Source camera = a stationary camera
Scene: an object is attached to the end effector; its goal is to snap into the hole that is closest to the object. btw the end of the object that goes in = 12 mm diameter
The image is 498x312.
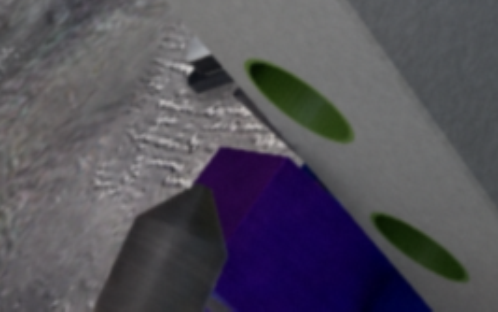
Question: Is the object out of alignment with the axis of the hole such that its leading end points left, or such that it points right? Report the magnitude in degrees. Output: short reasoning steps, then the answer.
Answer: Leading end at (204, 186)
10 mm back along its center line: (169, 265)
If it were straight, that would be at (153, 255)
The difference has a component of 18.5 px right
At about 8.44 px/mm, that's 18.5 / 8.44 = 2.2 mm
Its rear end leans asin(2.2 / 10) = 13° that way, so its leading end points left
So: 13° left
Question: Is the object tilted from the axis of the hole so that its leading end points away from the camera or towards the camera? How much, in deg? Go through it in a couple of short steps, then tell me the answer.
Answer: If it were straight, the object would be seen about 80° from end-on
It's seen about 81° from end-on
Its rear end leans 81 - 80 = 1° away from the camera, so its leading end points towards the camera
So: 1° towards
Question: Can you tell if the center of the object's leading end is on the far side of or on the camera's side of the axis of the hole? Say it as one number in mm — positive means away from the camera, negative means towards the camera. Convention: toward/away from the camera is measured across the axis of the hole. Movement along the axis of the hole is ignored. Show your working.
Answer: Leading end at (204, 186), hole at (298, 101)
Gap along the axis ≈ 13.0 mm
Pushed straight in, it lands at (266, 102)
Its miss has a component of 20.3 px away from the camera
Scale that way ≈ 2.24 px/mm
Offset = 20.3 / 2.24 = 9.1 mm
So: 9.1
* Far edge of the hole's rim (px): (288, 114)
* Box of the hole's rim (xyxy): [249, 62, 349, 139]
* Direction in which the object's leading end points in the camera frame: [0.36, -0.85, 0.39]
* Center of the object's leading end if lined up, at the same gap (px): (234, 190)
